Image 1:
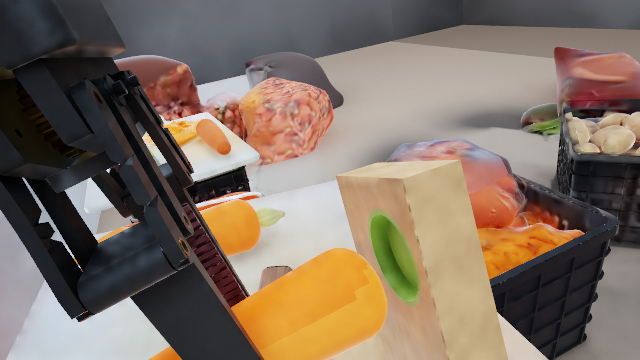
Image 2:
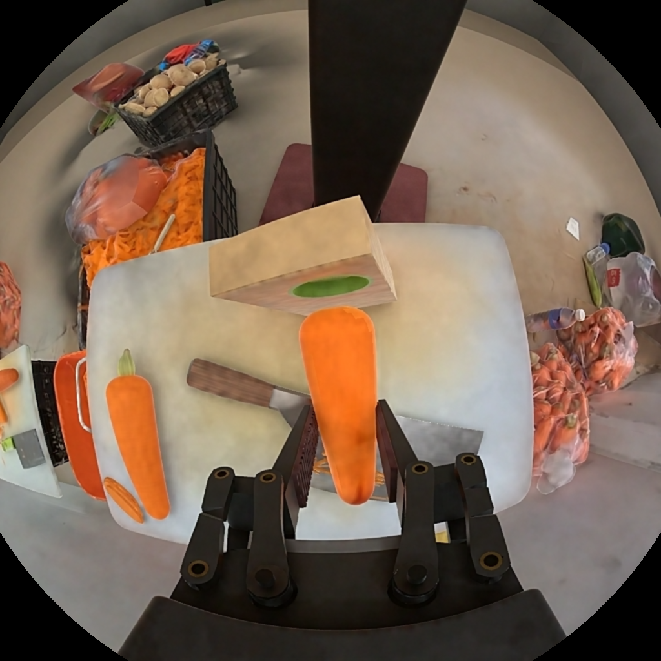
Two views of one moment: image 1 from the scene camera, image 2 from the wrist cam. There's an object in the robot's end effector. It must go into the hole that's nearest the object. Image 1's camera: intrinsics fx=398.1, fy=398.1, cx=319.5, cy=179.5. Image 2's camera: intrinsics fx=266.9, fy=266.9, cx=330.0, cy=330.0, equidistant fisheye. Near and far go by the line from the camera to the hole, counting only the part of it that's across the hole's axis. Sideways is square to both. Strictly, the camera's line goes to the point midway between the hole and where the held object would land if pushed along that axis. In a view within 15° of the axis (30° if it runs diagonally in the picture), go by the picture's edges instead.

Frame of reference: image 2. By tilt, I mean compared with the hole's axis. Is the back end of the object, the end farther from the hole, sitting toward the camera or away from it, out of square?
Away from it

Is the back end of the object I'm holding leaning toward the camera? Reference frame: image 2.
No.

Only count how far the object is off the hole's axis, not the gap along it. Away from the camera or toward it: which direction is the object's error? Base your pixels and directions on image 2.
Away from the camera.

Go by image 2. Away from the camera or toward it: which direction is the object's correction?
Toward the camera.

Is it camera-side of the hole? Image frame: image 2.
No.
